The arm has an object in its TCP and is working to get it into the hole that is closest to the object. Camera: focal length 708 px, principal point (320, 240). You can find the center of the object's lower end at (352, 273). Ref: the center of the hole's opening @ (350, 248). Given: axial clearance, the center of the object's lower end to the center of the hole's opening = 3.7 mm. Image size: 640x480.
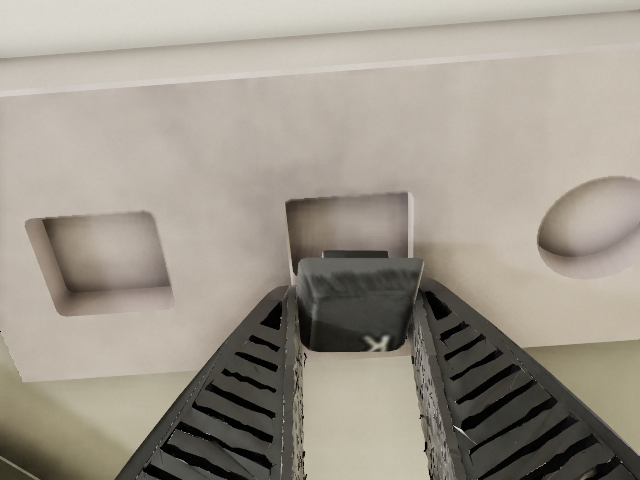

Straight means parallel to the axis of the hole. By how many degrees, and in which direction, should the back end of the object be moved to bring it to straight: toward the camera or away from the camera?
9°, toward the camera
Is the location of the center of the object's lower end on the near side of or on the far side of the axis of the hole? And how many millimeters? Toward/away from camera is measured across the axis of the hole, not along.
Far side, 2.0 mm
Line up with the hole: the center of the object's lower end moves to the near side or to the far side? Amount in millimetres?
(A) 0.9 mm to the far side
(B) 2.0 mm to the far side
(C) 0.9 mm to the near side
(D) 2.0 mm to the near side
D
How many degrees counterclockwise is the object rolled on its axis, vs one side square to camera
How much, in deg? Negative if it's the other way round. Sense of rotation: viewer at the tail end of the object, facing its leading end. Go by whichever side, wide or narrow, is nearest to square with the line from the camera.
-11
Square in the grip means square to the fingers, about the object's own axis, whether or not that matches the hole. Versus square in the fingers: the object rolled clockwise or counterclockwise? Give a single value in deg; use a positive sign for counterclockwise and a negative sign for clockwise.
-8
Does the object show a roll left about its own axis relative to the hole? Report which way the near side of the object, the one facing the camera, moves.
No
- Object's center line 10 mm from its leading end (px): (359, 323)
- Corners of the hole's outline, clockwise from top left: (281, 200), (413, 190), (412, 292), (293, 300)
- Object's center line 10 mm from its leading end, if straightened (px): (357, 316)
